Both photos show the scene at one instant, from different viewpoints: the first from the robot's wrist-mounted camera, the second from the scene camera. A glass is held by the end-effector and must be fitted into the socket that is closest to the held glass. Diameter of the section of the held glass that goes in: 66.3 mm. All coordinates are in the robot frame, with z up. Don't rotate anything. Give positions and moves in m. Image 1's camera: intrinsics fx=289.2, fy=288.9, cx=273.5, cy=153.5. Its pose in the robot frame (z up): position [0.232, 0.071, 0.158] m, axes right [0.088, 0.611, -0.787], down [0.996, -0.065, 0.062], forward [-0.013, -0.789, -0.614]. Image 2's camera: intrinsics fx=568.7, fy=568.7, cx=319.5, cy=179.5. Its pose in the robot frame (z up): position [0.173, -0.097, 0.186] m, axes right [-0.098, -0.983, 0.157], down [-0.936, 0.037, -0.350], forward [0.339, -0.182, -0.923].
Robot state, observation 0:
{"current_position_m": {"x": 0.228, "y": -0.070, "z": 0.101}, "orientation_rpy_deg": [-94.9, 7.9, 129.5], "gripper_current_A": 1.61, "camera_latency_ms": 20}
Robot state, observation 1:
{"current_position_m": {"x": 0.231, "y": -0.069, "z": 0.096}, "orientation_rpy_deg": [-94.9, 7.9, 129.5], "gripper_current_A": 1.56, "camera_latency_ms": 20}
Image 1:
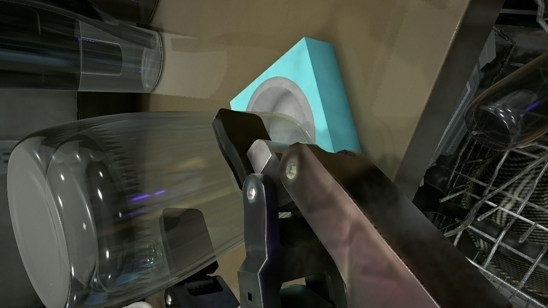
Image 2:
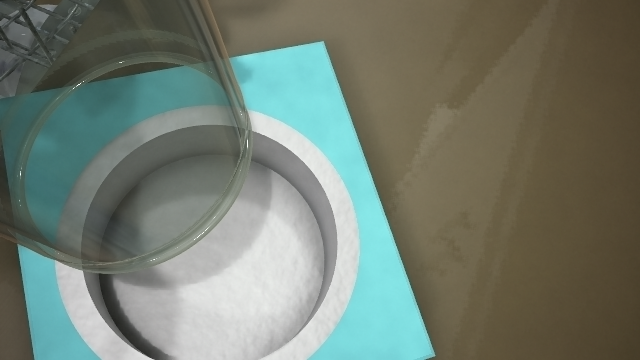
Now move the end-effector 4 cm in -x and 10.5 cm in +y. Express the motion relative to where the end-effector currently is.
{"x": -0.040, "y": 0.105, "z": 0.000}

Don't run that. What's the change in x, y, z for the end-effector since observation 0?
{"x": 0.003, "y": 0.001, "z": -0.005}

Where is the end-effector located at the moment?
{"x": 0.231, "y": -0.069, "z": 0.096}

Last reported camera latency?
20 ms
